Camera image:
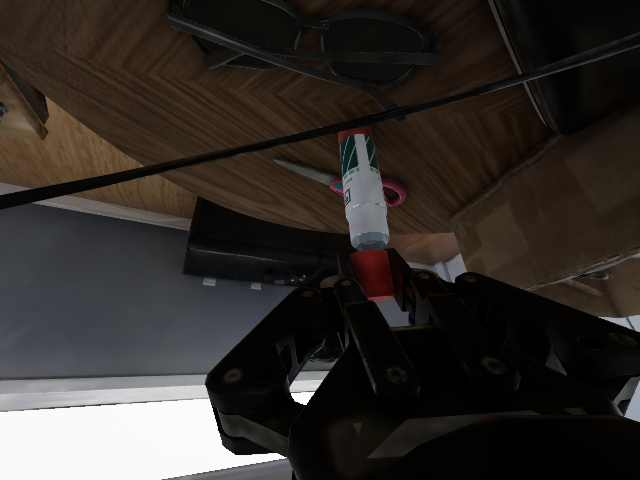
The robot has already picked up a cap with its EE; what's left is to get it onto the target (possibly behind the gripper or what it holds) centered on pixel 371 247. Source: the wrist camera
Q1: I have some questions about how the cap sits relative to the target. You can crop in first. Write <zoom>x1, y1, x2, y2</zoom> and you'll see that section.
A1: <zoom>310, 200, 410, 300</zoom>
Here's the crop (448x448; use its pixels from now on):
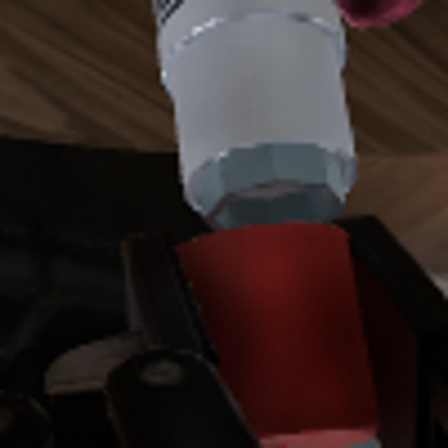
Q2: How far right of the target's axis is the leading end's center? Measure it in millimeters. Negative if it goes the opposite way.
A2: -3.5
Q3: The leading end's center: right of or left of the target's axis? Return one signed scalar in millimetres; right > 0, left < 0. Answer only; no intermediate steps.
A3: -3.5
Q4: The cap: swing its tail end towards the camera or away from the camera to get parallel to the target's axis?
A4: towards
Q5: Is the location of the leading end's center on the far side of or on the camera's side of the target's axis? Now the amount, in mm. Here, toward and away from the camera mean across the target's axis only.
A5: far side, 5.9 mm
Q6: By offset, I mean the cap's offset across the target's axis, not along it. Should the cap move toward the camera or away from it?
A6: toward
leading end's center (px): [253, 252]
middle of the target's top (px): [274, 213]
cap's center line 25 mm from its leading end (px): [282, 434]
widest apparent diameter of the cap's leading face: 194 px
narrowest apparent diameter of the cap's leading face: 53 px
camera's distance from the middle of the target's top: 16.5 cm
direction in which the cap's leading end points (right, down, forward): [-0.09, -0.93, 0.35]
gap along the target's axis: 2.5 mm
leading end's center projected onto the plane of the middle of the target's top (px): [250, 236]
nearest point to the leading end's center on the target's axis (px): [276, 230]
